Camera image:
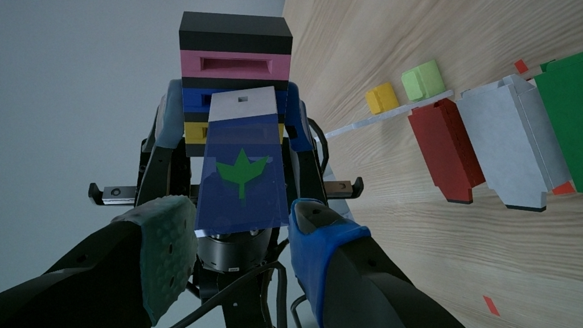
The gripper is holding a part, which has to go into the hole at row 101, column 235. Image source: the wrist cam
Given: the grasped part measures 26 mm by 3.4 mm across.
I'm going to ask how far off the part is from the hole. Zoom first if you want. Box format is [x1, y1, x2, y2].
[120, 40, 370, 290]
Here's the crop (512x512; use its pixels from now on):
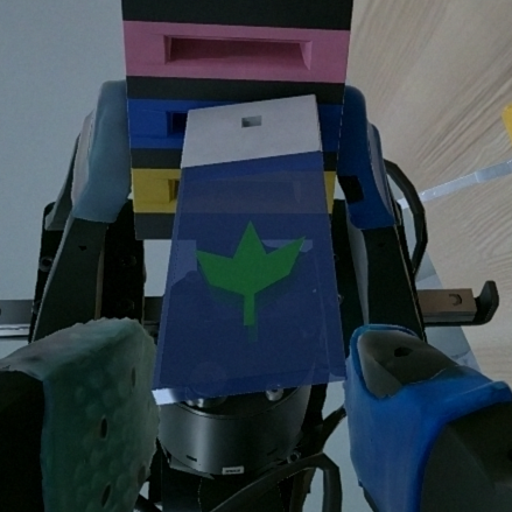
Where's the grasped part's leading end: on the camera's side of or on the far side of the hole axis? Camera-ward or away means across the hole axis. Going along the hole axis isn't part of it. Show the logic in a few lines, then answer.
Leading end at (253, 108), hole at (237, 125)
Gap along the axis ≈ 1.4 mm
Pushed straight in, it lands at (252, 105)
Its miss has a component of 19.0 px towards the camera
Scale that way ≈ 4.4 px/mm
Offset = 19.0 / 4.4 = 4.3 mm
Final answer: Camera's side
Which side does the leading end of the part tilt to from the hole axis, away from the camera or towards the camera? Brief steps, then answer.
Leading end at (253, 108)
50 mm back along its center line: (251, 262)
If it were straight, that would be at (268, 249)
The difference has a component of 12.5 px away from the camera
At about 5.19 px/mm, that's 12.5 / 5.19 = 2.4 mm
Its rear end leans asin(2.4 / 50) = 3° that way, so its leading end points towards the camera
Final answer: Towards
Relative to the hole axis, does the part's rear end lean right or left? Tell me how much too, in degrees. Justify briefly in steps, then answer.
Leading end at (253, 108)
50 mm back along its center line: (251, 262)
If it were straight, that would be at (268, 249)
The difference has a component of 17.6 px left
At about 6.43 px/mm, that's 17.6 / 6.43 = 2.7 mm
Its rear end leans asin(2.7 / 50) = 3° that way, so its leading end points right
Final answer: 3 degrees left
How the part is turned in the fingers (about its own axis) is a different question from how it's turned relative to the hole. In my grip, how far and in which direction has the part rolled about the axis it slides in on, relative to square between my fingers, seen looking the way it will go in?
6° counterclockwise
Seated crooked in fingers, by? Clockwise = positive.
-6°
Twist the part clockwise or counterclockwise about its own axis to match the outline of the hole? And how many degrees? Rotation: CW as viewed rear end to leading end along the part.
11 degrees clockwise
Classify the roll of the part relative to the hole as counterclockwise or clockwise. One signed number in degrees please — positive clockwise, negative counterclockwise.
-11
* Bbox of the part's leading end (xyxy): [188, 93, 317, 123]
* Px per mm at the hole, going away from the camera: 4.3
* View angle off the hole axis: 27 degrees
